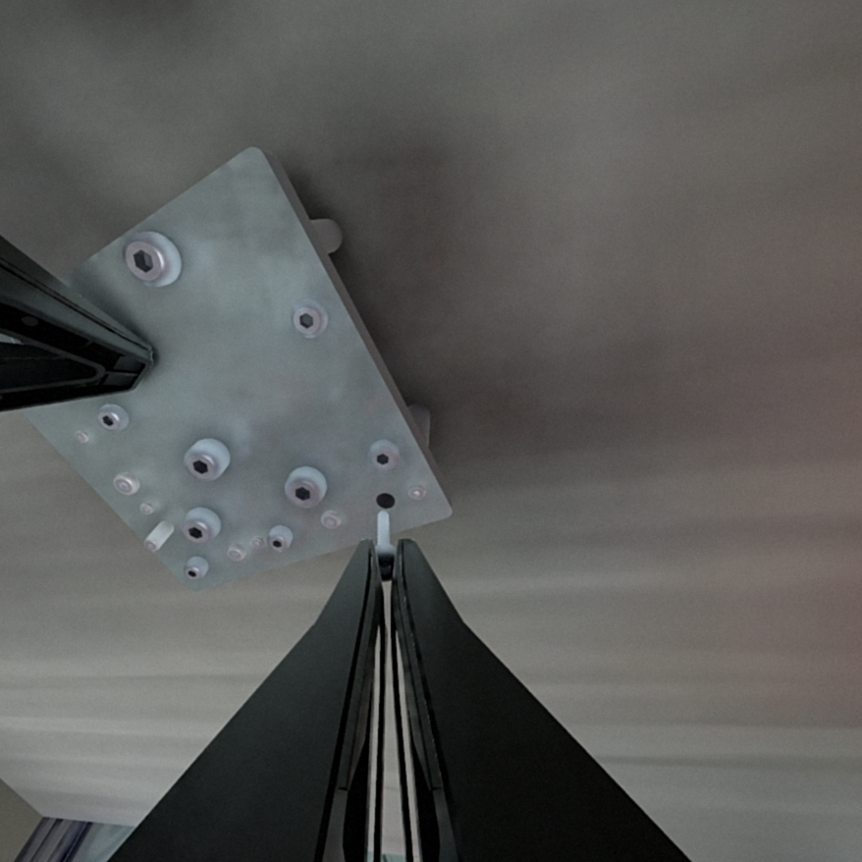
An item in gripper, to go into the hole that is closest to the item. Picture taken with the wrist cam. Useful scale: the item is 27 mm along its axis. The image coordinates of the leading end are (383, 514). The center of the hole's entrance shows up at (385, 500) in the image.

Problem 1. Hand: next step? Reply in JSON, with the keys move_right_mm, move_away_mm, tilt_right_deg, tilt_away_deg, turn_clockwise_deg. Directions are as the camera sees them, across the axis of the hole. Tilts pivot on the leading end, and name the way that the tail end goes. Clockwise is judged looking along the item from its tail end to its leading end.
{"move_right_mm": -0.1, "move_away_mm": 2.8, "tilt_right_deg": -6, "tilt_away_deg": 14, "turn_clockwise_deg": 0}
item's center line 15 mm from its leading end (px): (383, 541)
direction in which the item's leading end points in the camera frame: [-0.02, -0.25, 0.97]
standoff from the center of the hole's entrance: 10.1 mm
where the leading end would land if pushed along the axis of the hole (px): (387, 494)
